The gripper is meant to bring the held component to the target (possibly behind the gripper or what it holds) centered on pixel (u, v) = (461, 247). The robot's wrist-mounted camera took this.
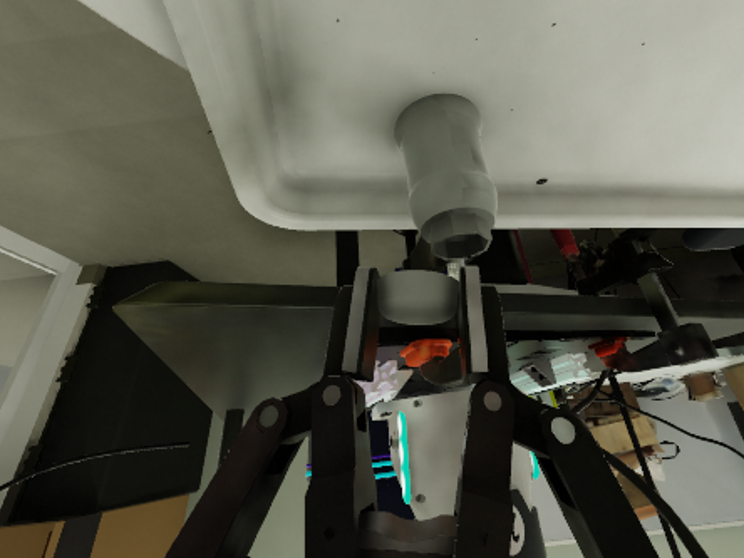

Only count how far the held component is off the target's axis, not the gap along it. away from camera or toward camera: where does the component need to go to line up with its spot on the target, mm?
away from camera, 3 mm
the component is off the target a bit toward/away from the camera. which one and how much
toward, 3 mm
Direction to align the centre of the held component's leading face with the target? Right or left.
right
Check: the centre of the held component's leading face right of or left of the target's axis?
left
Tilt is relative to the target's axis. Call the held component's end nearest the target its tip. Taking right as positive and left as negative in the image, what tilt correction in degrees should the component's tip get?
-8°
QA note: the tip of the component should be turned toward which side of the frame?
Left
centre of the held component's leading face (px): (418, 284)
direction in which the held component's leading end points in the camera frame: [0.03, -0.87, 0.48]
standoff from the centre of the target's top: 1.4 cm
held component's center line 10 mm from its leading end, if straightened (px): (421, 310)
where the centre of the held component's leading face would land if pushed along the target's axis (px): (413, 251)
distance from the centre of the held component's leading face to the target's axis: 1.9 cm
